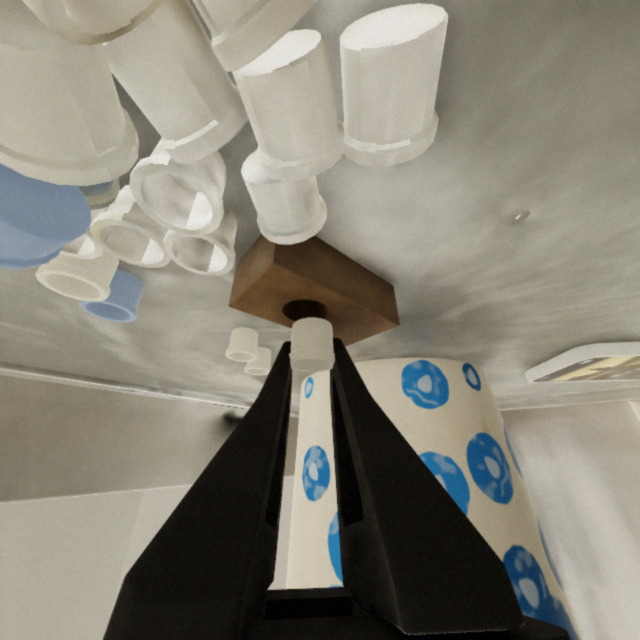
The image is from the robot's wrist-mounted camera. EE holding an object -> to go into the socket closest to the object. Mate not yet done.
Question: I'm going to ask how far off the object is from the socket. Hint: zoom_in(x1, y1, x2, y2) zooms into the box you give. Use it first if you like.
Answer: zoom_in(250, 280, 370, 400)
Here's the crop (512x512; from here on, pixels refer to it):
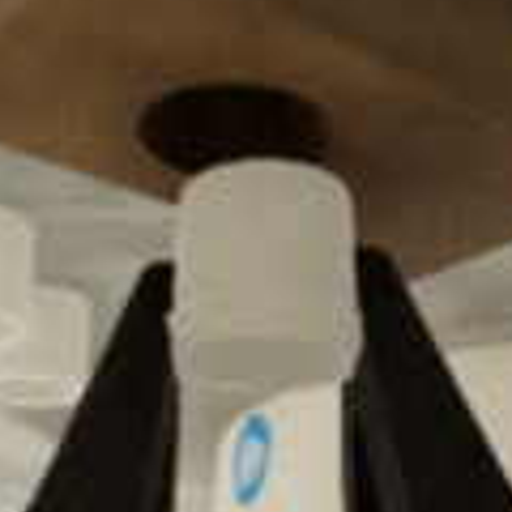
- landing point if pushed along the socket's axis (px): (266, 181)
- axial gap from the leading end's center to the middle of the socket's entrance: 1.8 mm
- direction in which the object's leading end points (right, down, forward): [-0.01, -0.88, 0.47]
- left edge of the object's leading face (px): (180, 196)
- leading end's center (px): (266, 197)
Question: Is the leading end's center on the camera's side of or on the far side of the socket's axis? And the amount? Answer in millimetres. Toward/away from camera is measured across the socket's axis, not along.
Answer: 8.9 mm to the far side
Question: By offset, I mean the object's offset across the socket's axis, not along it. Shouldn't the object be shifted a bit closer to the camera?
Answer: Yes
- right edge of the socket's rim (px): (335, 138)
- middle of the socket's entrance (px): (236, 135)
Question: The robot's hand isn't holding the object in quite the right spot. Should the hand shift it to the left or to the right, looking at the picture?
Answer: It should shift it to the left.
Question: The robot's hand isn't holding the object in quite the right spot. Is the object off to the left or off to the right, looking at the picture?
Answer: It's off to the right.
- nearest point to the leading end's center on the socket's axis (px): (236, 152)
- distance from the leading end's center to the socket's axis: 9.4 mm
